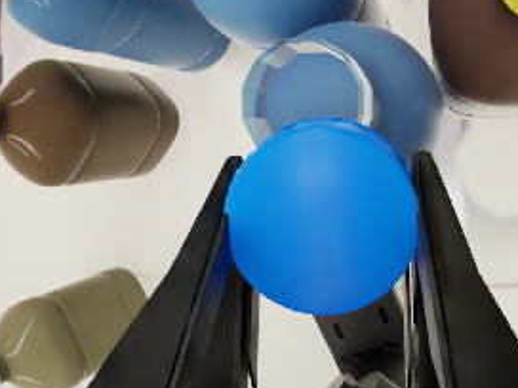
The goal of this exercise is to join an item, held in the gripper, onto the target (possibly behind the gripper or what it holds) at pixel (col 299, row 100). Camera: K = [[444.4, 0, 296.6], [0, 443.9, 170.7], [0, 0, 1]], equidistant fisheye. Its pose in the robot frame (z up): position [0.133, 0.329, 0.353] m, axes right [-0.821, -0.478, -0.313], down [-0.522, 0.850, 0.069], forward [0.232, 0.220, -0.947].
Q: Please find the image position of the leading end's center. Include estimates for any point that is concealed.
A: [326, 206]
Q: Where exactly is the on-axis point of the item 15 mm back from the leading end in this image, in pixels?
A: [321, 222]
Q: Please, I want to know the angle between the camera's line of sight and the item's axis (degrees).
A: 14°
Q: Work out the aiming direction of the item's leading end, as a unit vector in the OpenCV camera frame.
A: [0.14, -0.15, 0.98]
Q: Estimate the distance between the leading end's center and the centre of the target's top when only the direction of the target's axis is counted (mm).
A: 13 mm
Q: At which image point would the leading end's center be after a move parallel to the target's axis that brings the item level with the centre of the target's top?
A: [337, 199]
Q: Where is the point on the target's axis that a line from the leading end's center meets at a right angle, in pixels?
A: [283, 96]
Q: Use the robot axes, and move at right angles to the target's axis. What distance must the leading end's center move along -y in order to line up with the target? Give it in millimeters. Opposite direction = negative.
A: 18
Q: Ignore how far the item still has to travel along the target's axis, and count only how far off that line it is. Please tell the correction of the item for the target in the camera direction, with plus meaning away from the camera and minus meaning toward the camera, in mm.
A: +8 mm
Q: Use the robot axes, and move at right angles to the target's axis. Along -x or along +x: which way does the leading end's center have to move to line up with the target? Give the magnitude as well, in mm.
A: +x, 23 mm
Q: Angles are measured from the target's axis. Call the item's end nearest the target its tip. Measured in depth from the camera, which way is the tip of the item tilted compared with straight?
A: Away from the camera
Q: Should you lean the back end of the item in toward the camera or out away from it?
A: away
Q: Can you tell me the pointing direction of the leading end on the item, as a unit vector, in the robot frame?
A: [0.19, 0.02, -0.98]
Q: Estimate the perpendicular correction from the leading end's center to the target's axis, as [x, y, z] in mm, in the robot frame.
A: [23.0, -17.8, 0.0]
